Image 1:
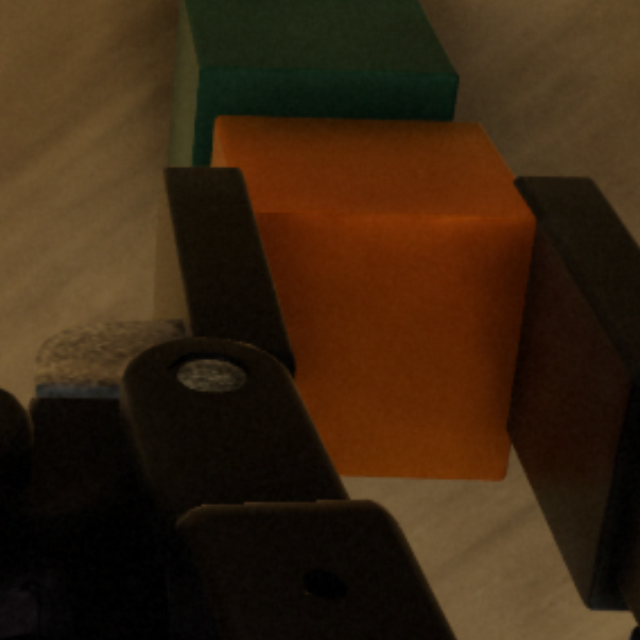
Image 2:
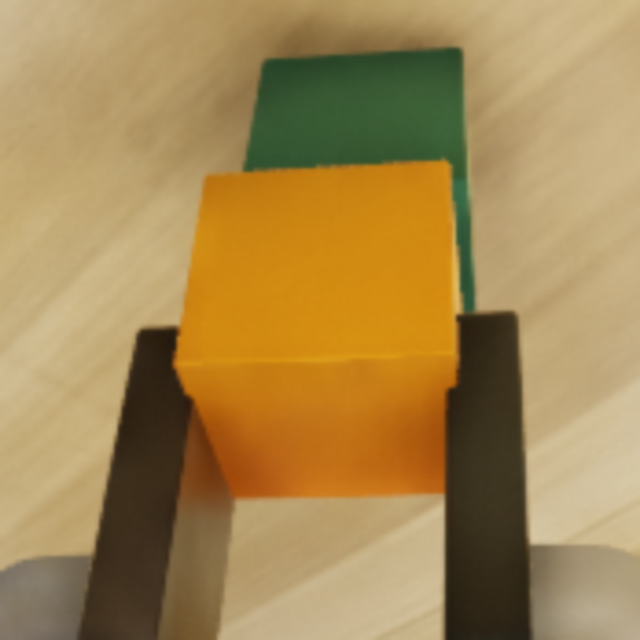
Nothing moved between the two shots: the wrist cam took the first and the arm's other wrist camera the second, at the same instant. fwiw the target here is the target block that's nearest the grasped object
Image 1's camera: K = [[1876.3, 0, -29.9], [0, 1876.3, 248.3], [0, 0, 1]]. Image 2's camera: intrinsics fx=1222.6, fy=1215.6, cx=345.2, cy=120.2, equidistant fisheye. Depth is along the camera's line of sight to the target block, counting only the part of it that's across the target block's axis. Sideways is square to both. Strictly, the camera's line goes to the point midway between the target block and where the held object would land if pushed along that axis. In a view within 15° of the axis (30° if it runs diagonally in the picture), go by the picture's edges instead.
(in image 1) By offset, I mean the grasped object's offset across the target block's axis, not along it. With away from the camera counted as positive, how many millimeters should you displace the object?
-5.3 mm
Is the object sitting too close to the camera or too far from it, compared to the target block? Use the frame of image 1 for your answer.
Too far
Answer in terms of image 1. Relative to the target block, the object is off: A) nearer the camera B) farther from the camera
B
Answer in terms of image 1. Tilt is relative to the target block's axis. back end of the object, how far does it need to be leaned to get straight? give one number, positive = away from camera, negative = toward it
+4.6°
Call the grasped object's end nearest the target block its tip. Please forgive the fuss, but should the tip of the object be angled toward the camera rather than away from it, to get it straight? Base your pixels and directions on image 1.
Yes
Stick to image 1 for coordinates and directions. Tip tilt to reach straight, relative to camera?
4.6° toward the camera.
